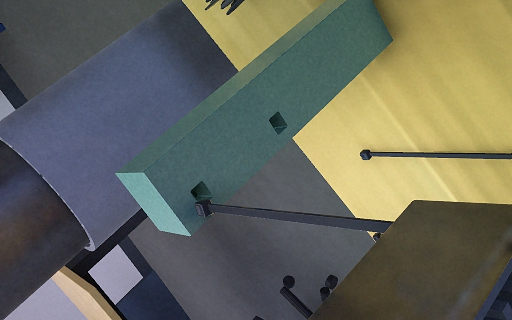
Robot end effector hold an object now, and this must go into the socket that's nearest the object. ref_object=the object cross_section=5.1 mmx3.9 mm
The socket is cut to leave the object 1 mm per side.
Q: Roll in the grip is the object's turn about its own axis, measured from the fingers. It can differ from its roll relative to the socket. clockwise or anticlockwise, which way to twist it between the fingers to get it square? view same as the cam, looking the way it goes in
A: anticlockwise
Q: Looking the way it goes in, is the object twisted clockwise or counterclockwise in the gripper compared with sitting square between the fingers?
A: It's twisted clockwise in the gripper.
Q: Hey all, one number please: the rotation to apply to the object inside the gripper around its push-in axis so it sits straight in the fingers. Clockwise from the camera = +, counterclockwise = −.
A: -17.3°
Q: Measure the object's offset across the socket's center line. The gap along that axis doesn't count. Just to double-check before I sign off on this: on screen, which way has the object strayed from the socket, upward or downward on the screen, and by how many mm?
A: Downward, 5 mm
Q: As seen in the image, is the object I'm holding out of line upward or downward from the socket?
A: downward
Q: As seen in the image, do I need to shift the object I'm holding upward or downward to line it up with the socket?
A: upward
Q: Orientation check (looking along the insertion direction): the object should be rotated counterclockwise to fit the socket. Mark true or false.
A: True
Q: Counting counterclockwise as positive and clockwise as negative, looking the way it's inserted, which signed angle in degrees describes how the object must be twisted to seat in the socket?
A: 17.0°
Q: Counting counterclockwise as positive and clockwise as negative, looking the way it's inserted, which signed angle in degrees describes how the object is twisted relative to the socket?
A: -17.0°
